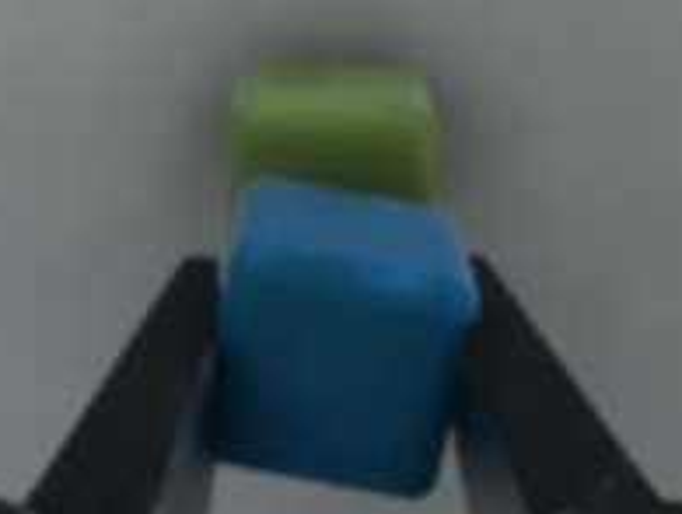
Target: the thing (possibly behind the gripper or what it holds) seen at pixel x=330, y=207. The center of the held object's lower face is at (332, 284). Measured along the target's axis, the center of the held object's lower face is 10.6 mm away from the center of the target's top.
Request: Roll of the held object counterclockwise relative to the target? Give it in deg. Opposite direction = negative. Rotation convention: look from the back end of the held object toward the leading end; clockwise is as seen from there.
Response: -9

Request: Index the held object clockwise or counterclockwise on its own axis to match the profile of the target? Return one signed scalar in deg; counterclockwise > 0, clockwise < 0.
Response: 9

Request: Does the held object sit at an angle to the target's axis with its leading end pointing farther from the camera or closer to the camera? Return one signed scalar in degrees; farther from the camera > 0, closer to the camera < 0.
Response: 0

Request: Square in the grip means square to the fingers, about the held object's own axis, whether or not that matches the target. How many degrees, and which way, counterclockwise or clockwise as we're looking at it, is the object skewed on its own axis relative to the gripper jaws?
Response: 12 degrees clockwise

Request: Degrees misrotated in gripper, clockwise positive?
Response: +12°

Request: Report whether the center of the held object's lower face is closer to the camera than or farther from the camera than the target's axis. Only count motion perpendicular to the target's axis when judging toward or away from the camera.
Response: farther

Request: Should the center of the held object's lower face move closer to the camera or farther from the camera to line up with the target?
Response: closer
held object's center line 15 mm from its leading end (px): (333, 336)
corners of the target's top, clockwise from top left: (233, 112), (433, 116), (425, 299), (231, 293)
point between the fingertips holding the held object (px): (313, 287)
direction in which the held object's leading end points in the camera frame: [0.08, -0.24, 0.97]
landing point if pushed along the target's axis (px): (330, 253)
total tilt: 0 degrees
